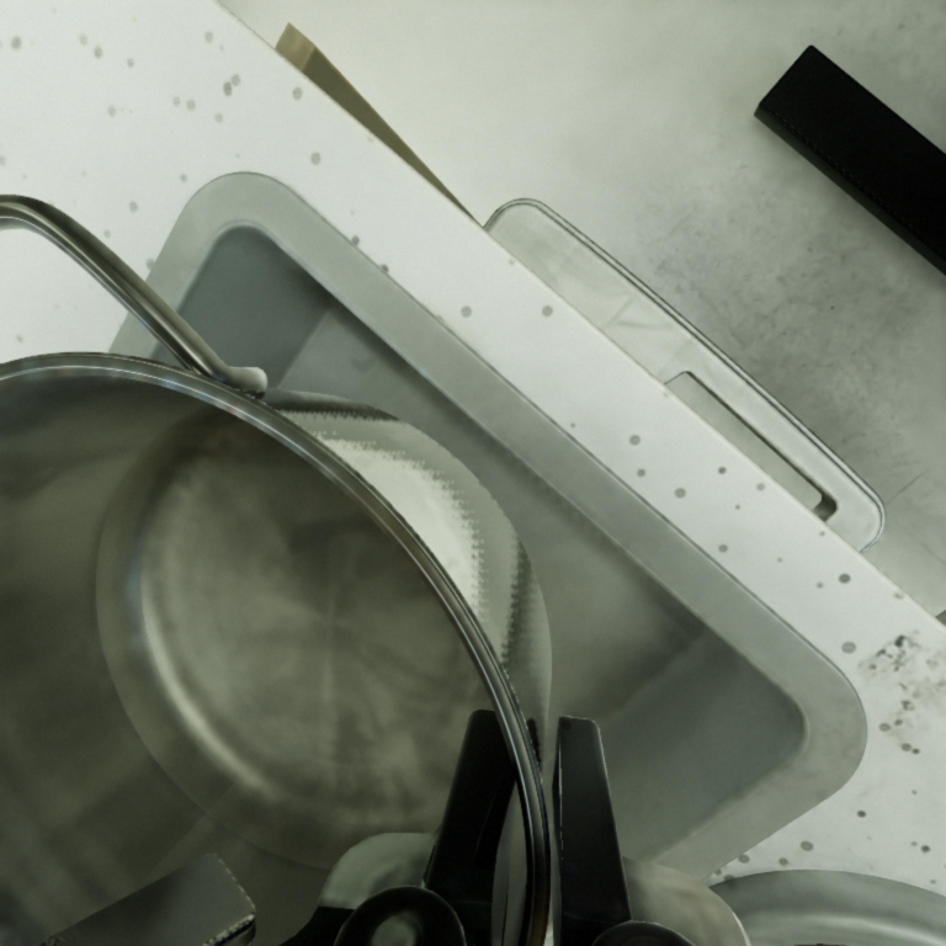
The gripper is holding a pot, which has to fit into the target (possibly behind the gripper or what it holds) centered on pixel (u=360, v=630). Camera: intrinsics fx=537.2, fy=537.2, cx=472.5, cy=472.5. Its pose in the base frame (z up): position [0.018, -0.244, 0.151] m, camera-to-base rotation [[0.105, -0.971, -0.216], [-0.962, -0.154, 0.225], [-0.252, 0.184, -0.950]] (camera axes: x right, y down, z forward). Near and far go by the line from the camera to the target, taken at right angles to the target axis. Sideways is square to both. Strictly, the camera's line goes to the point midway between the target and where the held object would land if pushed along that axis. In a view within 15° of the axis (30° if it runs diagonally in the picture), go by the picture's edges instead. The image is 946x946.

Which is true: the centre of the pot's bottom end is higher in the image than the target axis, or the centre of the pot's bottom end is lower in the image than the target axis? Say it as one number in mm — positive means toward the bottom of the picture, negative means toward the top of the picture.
-8.6
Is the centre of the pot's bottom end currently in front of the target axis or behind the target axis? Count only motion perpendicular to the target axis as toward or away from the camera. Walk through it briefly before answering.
Leading end at [330, 618], target at [360, 630]
Gap along the axis ≈ 31.7 mm
Pushed straight in, it lands at [380, 574]
Its miss has a component of 53.0 px toward the viewer
Scale that way ≈ 2.65 px/mm
Offset = 53.0 / 2.65 = 20.0 mm
Answer: In front
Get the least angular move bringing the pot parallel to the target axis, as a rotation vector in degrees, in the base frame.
[1, -1, 0]
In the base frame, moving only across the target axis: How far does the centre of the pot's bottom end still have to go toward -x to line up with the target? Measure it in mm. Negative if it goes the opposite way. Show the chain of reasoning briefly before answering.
Move toward the bottom of the picture ≈ 8.6 mm, along [-0.62, -0.79, 0.00]
Move away from the viewer ≈ 20.0 mm, along [-0.79, 0.62, 0.00]
x: 8.6 × -0.62 + 20.0 × -0.79 = -21.1 mm
Answer: 21.1
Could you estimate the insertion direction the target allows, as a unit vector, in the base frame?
[0.00, 0.00, -1.00]
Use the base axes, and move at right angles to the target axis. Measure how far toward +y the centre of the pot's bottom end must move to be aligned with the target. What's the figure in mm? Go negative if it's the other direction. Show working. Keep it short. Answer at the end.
Move toward the bottom of the picture ≈ 8.6 mm, along [-0.62, -0.79, 0.00]
Move away from the viewer ≈ 20.0 mm, along [-0.79, 0.62, 0.00]
y: 8.6 × -0.79 + 20.0 × 0.62 = 5.6 mm
Answer: 5.6
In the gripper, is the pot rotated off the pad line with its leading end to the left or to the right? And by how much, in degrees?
7 deg right
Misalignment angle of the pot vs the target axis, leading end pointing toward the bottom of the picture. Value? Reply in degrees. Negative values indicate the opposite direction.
1
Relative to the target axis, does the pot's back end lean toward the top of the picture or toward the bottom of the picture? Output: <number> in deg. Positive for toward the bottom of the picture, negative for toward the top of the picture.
-1
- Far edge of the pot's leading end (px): [221, 724]
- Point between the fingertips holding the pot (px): [536, 762]
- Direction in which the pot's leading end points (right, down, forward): [0.26, -0.16, 0.95]
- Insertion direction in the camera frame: [0.25, -0.18, 0.95]
